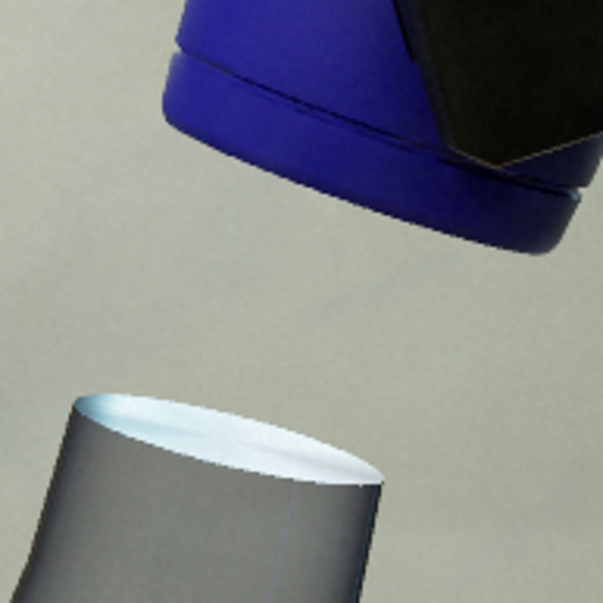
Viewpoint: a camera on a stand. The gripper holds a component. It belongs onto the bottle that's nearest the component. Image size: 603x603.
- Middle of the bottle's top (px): (228, 438)
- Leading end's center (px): (355, 185)
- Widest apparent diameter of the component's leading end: 424 px
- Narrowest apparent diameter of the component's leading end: 37 px
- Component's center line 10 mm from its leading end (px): (403, 49)
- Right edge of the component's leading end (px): (556, 255)
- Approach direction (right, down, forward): [-0.22, 0.97, 0.13]
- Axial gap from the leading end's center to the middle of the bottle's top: 20 mm
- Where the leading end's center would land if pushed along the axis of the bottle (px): (285, 467)
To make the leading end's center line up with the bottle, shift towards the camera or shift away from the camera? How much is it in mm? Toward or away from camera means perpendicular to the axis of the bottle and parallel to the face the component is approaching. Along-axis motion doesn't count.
Away, 7 mm
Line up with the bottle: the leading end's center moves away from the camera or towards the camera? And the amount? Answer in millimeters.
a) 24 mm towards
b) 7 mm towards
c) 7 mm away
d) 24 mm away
c
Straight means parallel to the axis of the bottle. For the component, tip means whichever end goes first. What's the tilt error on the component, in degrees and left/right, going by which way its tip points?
6° left
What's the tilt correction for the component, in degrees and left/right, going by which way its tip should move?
6° right
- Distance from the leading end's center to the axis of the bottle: 8 mm
